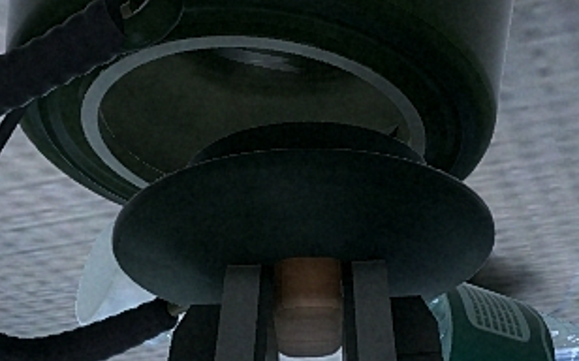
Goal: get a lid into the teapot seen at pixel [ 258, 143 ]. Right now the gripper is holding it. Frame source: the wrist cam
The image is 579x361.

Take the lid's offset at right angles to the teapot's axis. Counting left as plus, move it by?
9 mm
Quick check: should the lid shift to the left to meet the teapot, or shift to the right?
It should shift to the left.
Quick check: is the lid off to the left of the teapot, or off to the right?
It's off to the right.
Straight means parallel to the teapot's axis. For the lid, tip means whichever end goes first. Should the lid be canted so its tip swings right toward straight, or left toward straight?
Right
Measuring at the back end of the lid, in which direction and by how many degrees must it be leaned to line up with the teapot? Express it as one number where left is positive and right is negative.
+4°
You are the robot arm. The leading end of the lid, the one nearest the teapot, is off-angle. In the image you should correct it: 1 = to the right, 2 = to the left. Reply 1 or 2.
1
